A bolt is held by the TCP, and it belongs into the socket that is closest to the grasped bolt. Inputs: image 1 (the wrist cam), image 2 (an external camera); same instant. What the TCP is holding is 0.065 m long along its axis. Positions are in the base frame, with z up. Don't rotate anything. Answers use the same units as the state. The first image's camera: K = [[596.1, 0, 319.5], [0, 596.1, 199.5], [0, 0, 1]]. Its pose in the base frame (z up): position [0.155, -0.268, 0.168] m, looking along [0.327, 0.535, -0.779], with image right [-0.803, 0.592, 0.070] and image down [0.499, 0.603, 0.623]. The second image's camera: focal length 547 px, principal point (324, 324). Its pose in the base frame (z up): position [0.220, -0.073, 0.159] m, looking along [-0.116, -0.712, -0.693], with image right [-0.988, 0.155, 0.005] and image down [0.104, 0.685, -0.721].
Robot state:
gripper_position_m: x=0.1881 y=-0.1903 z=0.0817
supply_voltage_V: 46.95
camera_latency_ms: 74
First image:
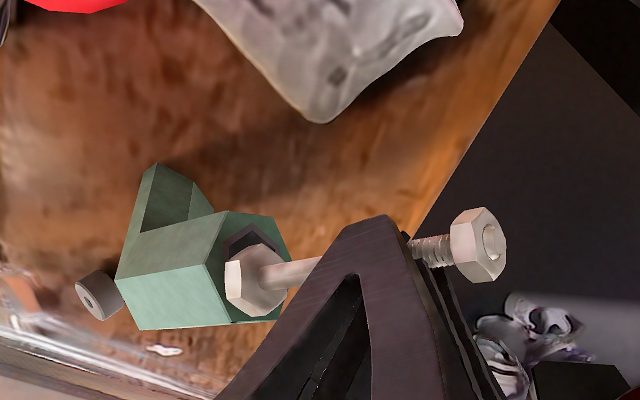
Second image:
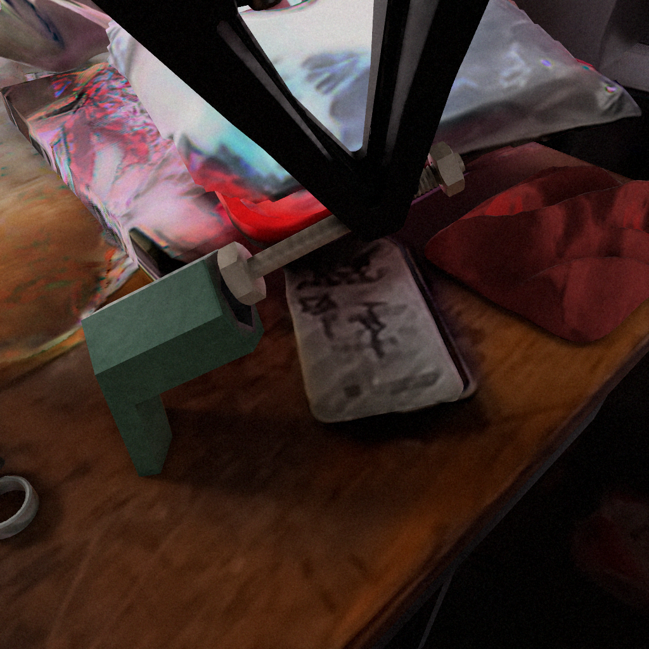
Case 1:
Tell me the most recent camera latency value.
74 ms
